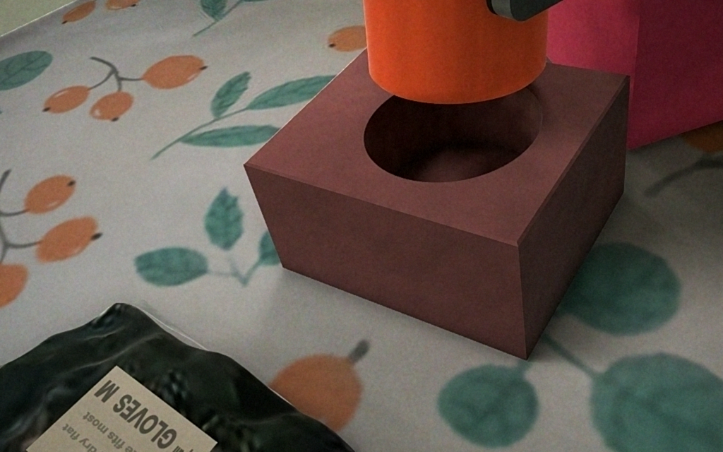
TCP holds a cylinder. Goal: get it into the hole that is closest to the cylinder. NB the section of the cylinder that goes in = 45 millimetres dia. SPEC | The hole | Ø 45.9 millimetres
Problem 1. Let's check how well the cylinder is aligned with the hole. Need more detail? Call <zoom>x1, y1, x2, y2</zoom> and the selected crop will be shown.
<zoom>290, 0, 600, 310</zoom>
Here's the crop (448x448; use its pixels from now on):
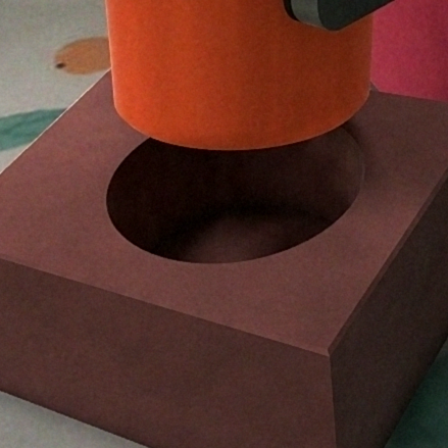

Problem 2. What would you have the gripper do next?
Tilt the cylinder's back end 6° left and 8° toward the camera, pivoting on its lower end. Move the cylinder 3.2 mm left and 9.6 mm toward the camera. Then slide it straight in.

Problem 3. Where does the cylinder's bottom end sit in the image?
(240,96)

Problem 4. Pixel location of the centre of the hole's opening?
(232,178)

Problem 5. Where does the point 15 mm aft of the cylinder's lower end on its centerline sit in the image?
(239,12)

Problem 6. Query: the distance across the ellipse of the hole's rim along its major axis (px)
261 px

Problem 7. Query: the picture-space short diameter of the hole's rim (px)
153 px

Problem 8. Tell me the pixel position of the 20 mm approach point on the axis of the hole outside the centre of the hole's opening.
(218,78)

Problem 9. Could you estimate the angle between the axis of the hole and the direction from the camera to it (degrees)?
54°

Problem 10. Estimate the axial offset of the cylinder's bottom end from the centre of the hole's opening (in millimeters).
10.2 mm

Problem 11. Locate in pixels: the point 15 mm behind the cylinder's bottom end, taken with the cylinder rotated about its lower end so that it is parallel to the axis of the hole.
(230,18)

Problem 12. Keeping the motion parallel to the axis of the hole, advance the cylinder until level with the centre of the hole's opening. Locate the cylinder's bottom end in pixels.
(246,144)

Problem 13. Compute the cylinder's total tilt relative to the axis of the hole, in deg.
10°
